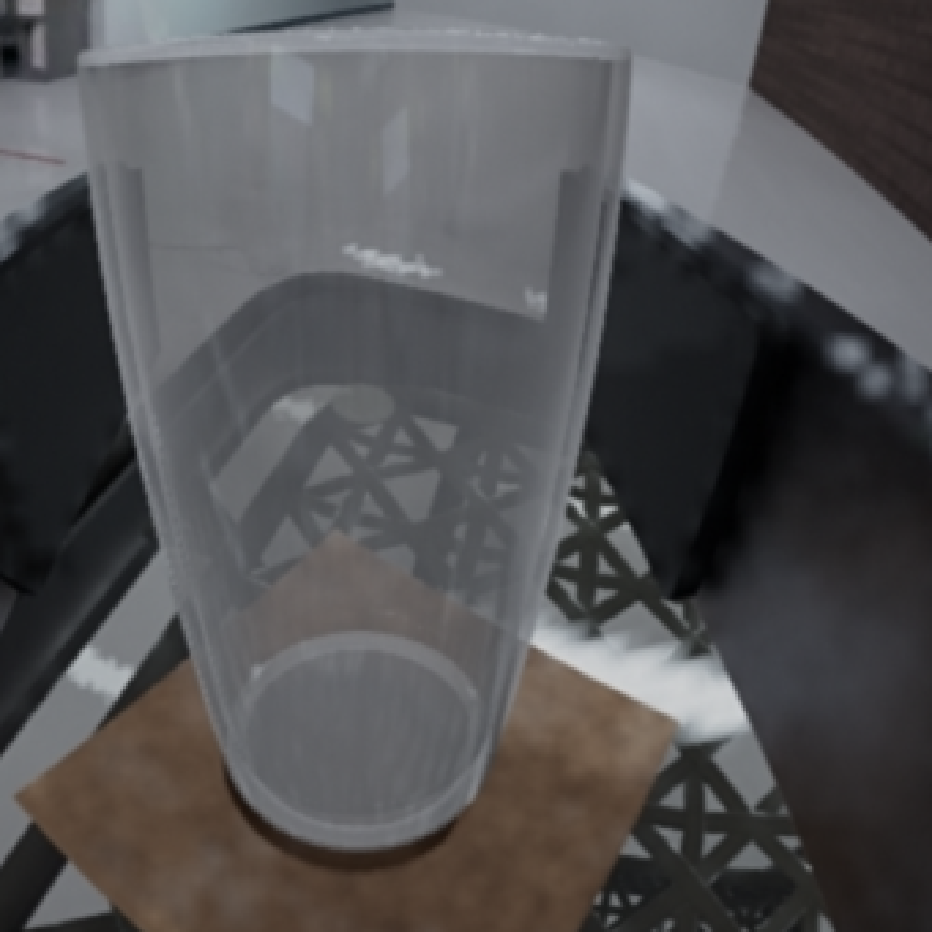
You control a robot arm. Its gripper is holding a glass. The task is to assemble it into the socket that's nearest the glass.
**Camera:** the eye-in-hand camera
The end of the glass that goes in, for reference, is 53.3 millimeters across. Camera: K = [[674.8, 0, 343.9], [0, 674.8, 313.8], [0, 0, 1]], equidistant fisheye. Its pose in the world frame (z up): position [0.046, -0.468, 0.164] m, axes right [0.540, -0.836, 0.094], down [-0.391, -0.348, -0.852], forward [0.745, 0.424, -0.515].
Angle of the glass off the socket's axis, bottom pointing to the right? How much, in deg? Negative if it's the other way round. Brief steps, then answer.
Bottom at (359, 737)
50 mm back along its center line: (358, 562)
If it were straight, that would be at (398, 601)
The difference has a component of 49.5 px to the left
At about 6.93 px/mm, that's 49.5 / 6.93 = 7.1 mm
Its back end leans asin(7.1 / 50) = 8° that way, so its bottom points to the right
Answer: 8

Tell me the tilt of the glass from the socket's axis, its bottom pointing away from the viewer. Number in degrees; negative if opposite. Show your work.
If it were straight, the glass would be seen about 24° from end-on
It's seen about 31° from end-on
Its back end leans 31 - 24 = 7° away from the viewer, so its bottom points toward the viewer
Answer: -7

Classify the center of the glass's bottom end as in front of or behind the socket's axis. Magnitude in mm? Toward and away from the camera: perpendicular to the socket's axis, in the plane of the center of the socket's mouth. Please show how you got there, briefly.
Bottom at (359, 737), socket at (353, 749)
Gap along the axis ≈ 7.0 mm
Pushed straight in, it lands at (355, 750)
Its miss has a component of 0.3 px toward the viewer
Scale that way ≈ 4.25 px/mm
Offset = 0.3 / 4.25 = 0.1 mm
Answer: In front, 0.1 mm

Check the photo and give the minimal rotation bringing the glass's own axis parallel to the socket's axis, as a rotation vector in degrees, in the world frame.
[10, -4, 0]

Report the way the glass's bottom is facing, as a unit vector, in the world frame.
[-0.07, -0.17, -0.98]
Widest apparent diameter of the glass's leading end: 265 px
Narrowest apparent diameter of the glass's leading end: 211 px
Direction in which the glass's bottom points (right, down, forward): [0.02, 0.92, 0.38]
